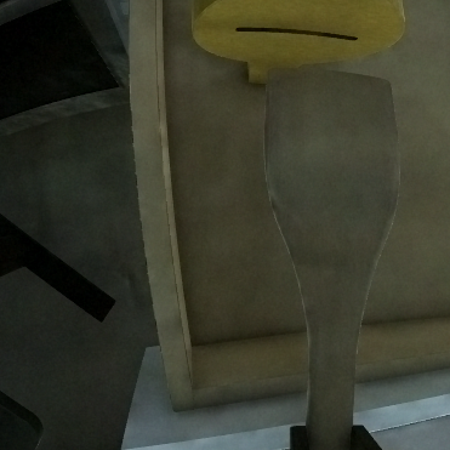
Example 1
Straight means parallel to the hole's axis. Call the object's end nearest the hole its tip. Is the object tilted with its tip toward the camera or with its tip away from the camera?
It's tilted 15.4° with its tip away from the camera.
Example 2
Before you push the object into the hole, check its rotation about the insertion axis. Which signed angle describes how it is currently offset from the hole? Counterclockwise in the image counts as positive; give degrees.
+9.6°
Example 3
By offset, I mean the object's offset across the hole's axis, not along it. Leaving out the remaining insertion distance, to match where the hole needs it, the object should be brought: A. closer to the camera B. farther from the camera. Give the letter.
B
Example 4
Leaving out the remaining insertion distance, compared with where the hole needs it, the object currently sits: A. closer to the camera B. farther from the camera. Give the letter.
A
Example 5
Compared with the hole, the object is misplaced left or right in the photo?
Right
